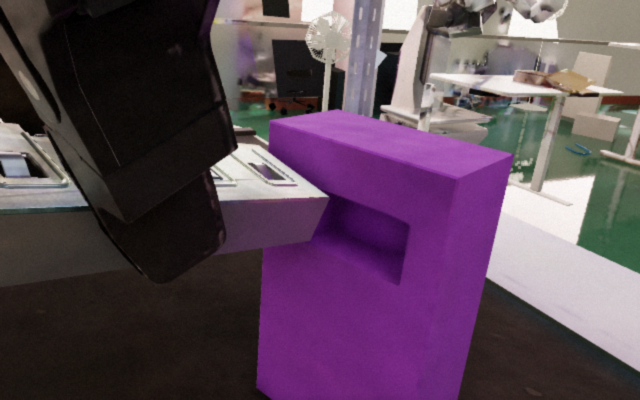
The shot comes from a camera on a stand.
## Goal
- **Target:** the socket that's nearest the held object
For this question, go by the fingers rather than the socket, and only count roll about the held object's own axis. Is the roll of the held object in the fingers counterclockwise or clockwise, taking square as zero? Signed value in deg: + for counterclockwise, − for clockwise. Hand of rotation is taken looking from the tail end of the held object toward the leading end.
-4
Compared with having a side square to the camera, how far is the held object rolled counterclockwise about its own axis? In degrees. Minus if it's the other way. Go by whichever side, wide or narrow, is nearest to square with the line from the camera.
-32
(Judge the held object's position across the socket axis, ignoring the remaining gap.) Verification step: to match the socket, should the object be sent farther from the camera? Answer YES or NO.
NO
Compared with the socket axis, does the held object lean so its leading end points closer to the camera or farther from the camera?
Farther
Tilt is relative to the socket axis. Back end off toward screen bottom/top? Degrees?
Toward screen top, 9°
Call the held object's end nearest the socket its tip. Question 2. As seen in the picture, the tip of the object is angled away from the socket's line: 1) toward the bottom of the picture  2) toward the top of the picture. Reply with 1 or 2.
1
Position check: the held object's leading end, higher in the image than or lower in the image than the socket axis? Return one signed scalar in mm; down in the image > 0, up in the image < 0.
-17.7
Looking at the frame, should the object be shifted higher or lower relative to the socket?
Lower
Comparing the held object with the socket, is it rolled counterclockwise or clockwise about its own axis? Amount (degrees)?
14 deg clockwise
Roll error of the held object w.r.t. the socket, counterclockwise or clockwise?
Clockwise
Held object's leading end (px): [285, 191]
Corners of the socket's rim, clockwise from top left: [306, 183], [410, 222], [399, 287], [302, 241]
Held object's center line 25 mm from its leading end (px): [222, 193]
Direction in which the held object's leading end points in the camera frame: [0.60, -0.04, 0.80]
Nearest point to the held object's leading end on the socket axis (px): [347, 234]
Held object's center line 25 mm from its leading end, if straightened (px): [219, 211]
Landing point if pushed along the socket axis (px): [290, 190]
